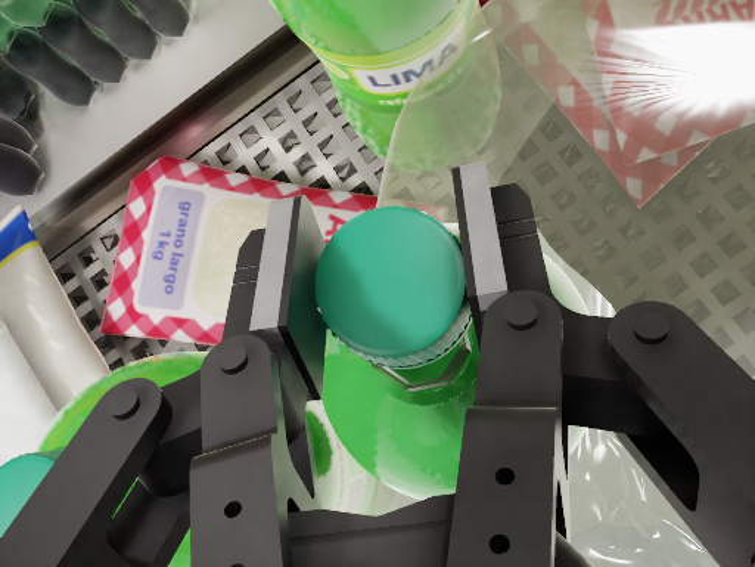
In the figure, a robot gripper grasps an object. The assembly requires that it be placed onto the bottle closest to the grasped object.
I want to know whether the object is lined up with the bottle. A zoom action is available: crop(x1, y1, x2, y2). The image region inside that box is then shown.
crop(260, 200, 570, 510)
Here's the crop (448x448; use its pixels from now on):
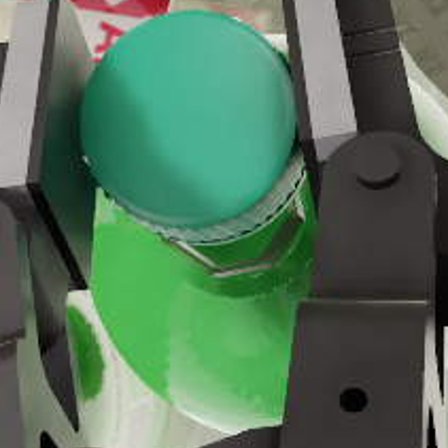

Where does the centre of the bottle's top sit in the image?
[223, 199]

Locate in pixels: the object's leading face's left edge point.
[103, 141]

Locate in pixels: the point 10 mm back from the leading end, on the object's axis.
[194, 125]

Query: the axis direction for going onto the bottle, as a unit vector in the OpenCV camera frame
[0.21, 0.16, 0.96]

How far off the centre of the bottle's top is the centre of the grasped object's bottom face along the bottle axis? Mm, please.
Hard to tell when looking along the axis: roughly 19 to 39 mm. A side view would help.

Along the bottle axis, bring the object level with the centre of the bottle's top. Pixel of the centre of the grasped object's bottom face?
[237, 165]

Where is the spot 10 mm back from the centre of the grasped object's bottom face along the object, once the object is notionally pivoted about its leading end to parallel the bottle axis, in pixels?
[193, 127]

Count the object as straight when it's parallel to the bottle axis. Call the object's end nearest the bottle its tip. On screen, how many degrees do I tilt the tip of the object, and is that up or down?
2°, up

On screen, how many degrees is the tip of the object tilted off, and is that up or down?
2°, down

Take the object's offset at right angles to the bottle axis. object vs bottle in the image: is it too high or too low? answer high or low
high

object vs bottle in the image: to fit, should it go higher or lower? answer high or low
low
